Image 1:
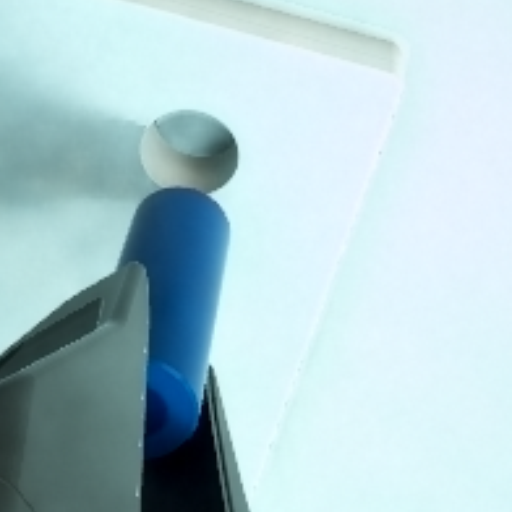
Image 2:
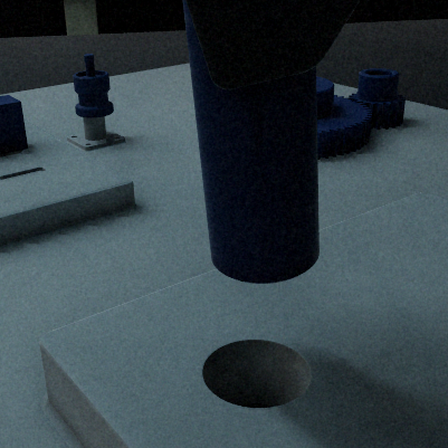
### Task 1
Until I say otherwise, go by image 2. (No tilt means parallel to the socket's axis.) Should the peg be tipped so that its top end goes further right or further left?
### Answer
right
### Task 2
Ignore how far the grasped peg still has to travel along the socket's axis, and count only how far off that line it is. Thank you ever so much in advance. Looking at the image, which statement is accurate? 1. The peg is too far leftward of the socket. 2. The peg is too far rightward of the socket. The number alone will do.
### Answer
2
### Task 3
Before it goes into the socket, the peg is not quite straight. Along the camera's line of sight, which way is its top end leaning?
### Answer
Toward the camera
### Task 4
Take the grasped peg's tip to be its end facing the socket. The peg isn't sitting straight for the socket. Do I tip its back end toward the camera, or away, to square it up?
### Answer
Away
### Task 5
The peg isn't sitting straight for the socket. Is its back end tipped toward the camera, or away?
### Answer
Toward
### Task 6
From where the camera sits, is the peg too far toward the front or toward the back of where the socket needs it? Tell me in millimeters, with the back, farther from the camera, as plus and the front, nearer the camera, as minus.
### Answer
+3 mm
